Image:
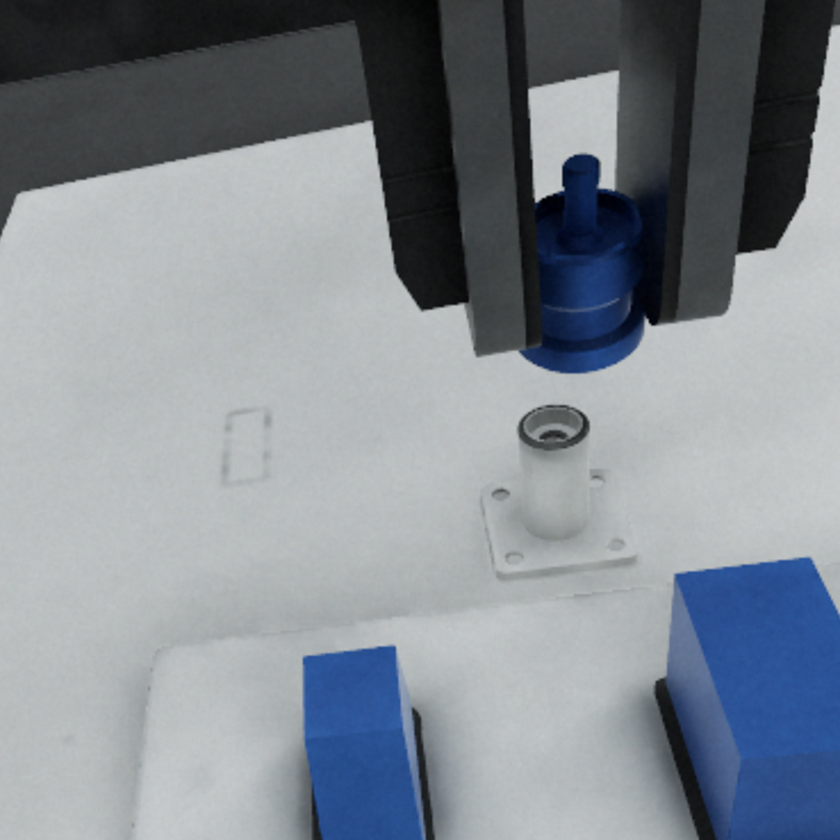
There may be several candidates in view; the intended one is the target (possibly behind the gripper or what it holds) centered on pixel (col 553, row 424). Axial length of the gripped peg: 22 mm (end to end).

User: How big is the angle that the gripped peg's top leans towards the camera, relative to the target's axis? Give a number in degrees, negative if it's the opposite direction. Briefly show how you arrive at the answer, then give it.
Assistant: If it were straight, the gripped peg would be seen about 56° from end-on
It's seen about 49° from end-on
Its top leans 56 - 49 = 7° closer to the camera, so its lower end points farther from the camera
Final answer: 7
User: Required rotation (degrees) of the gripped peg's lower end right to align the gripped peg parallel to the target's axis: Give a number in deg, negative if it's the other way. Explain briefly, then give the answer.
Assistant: Lower end at (577, 333)
20 mm back along its center line: (581, 180)
If it were straight, that would be at (576, 167)
The difference has a component of 4.4 px right
At about 10.42 px/mm, that's 4.4 / 10.42 = 0.4 mm
Its top leans asin(0.4 / 20) = 1° that way, so its lower end points left
Final answer: 1
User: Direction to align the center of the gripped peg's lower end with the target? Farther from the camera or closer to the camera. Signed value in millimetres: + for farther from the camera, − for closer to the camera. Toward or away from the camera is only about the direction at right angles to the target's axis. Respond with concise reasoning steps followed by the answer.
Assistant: Lower end at (577, 333), target at (553, 424)
Gap along the axis ≈ 11.0 mm
Pushed straight on, it lands at (578, 410)
Its miss has a component of 12.0 px farther from the camera
Scale that way ≈ 5.1 px/mm
Offset = 12.0 / 5.1 = 2.4 mm
Final answer: -2.4
